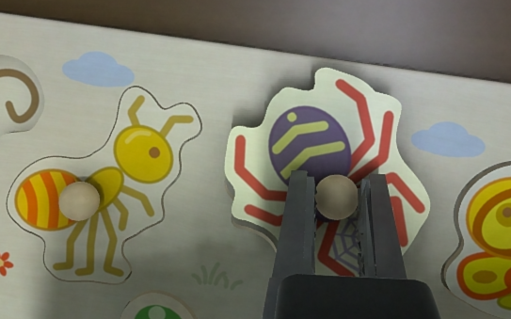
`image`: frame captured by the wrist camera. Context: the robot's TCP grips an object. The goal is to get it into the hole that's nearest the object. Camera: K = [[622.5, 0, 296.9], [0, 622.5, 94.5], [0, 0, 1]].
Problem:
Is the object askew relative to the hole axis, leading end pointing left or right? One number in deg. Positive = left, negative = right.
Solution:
1.4
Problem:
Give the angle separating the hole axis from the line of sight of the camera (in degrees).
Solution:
15.6 deg
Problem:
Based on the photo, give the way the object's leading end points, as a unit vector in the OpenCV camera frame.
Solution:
[0.01, 0.01, 1.00]
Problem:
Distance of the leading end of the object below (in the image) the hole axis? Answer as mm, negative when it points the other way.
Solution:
-10
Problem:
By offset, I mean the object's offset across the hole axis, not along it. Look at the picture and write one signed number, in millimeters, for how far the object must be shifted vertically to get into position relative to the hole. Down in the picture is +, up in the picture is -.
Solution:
+10 mm
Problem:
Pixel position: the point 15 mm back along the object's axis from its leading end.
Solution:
(331, 185)
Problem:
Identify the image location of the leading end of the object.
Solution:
(329, 178)
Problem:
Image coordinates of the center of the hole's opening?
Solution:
(319, 194)
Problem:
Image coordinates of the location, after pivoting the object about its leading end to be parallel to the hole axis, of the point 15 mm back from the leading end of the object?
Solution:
(330, 191)
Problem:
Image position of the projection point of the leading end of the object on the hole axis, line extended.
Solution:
(319, 212)
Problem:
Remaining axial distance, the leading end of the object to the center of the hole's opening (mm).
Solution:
20 mm
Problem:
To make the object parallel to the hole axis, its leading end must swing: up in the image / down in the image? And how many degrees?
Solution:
up, 7.0 deg
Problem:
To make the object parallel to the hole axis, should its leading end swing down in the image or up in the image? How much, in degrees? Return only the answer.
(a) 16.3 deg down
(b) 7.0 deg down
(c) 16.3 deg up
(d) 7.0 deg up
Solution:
d
